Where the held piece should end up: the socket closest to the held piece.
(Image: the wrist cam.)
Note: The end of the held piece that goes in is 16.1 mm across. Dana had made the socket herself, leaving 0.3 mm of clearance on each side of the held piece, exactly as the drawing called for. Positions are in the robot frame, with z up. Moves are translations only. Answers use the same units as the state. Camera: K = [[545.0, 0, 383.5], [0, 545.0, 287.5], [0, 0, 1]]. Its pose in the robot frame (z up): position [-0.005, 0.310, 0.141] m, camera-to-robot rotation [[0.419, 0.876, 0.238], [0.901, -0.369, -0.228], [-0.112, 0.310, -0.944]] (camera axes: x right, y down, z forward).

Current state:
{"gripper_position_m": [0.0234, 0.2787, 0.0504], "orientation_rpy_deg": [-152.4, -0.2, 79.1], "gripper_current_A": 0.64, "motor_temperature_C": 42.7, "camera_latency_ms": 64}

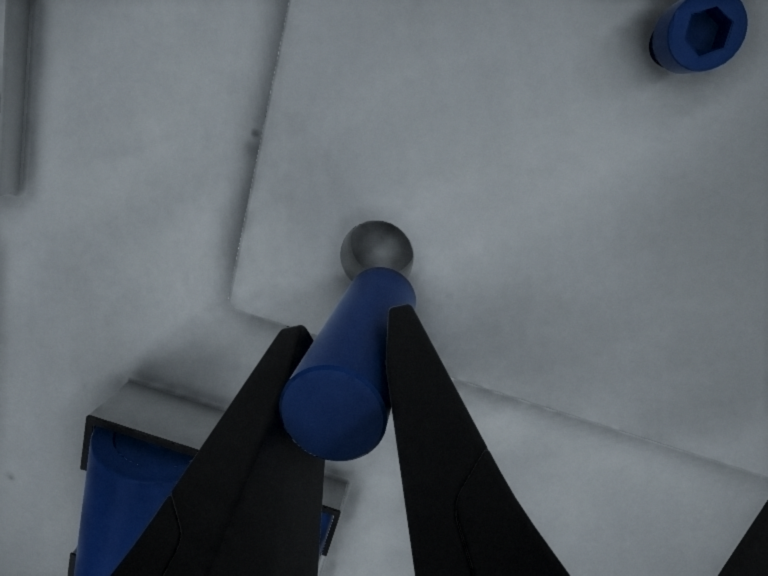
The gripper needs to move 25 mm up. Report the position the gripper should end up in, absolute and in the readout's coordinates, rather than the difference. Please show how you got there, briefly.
Now at [0.0234, 0.2787, 0.0504]
Move by [0.0000, 0.0000, 0.0250]
x: 0.0234 + 0.0000 = 0.0234
y: 0.2787 + 0.0000 = 0.2787
z: 0.0504 + 0.0250 = 0.0754
Answer: [0.0234, 0.2787, 0.0754]
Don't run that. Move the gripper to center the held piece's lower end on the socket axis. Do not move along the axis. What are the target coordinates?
[0.0142, 0.2813, 0.0504]
